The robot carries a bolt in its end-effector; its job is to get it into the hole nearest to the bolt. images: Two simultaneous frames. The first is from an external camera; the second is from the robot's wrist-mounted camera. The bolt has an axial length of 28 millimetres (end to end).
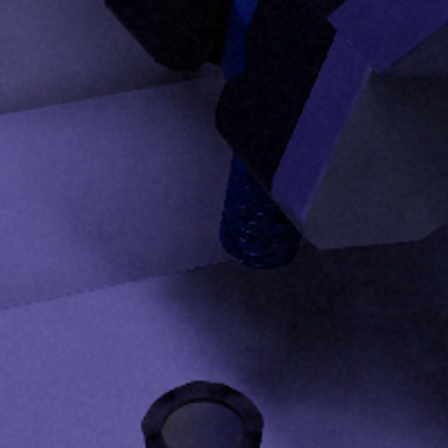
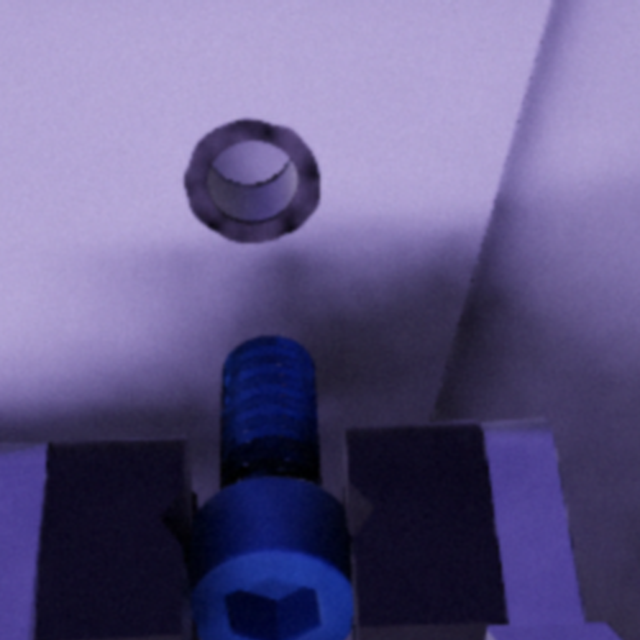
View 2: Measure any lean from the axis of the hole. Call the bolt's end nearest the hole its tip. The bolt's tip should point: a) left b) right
a
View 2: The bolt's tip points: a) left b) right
b
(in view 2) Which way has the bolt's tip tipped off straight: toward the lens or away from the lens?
Toward the lens, by 7.5°.
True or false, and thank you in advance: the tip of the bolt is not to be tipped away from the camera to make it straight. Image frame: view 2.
False
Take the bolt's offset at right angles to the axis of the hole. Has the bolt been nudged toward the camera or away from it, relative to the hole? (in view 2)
Away from it
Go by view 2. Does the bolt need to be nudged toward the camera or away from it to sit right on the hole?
Toward it
